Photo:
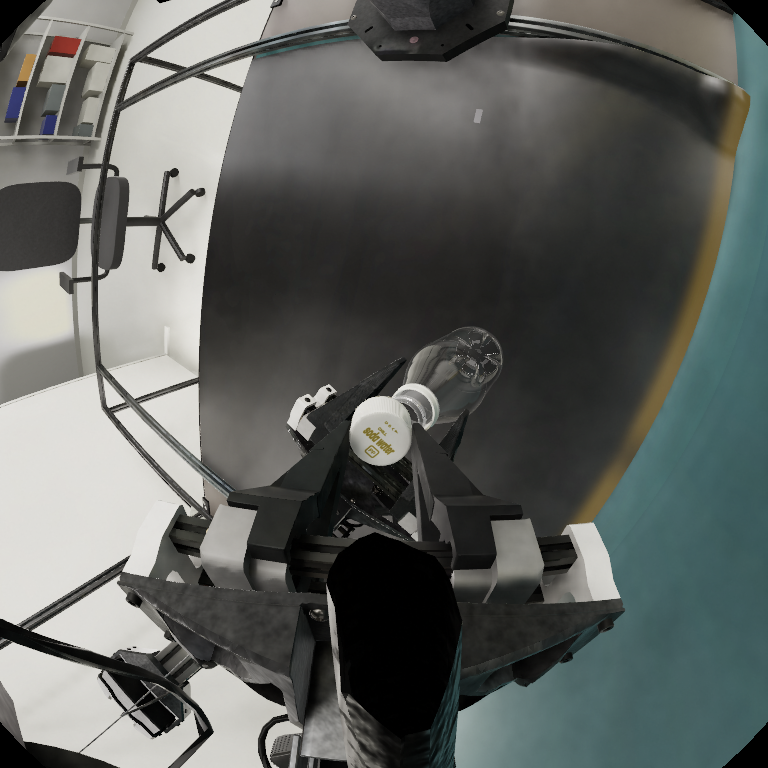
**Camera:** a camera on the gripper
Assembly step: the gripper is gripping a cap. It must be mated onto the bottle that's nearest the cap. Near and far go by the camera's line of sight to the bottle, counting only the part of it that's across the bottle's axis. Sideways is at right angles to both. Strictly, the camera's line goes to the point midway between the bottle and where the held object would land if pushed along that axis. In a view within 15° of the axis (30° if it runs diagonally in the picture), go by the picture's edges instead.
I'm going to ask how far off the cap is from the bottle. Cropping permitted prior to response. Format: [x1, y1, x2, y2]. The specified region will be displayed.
[320, 380, 440, 500]
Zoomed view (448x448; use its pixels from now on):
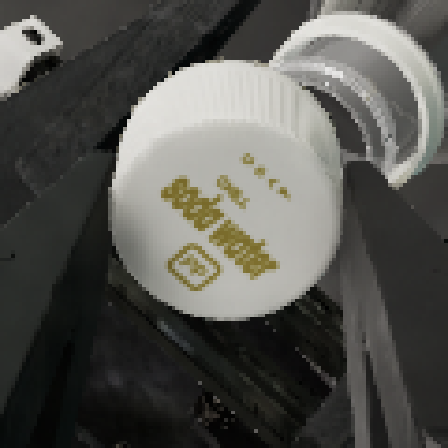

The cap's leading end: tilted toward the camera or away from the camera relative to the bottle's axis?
Away

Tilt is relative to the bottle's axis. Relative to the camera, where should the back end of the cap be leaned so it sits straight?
Away from the camera
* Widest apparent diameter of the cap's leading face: 222 px
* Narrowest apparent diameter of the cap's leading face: 199 px

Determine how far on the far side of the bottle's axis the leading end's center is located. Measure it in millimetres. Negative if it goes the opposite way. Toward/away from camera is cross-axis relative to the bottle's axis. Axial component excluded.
-5.7

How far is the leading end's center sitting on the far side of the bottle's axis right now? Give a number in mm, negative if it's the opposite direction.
-5.7

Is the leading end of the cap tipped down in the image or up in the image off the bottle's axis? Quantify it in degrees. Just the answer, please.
19.3° up

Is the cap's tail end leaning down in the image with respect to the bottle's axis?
Yes
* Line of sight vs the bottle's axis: 33.1°
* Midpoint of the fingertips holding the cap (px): (227, 215)
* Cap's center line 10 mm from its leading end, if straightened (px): (194, 189)
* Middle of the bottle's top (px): (302, 149)
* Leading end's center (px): (229, 161)
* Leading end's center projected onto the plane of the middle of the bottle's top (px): (304, 102)

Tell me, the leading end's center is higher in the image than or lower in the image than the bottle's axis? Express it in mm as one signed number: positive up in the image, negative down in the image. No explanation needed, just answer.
5.3
